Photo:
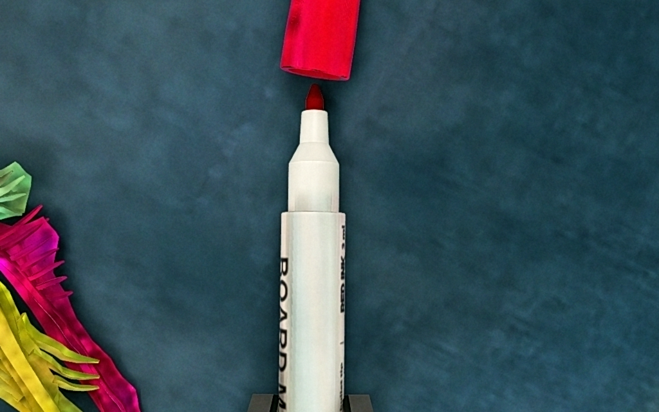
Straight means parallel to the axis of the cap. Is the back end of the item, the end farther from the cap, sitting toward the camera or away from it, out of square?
Toward the camera

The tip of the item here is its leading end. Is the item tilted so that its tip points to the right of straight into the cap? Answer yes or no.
no

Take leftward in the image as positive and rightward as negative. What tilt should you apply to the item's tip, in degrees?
-8°

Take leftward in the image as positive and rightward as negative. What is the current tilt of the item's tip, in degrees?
8°
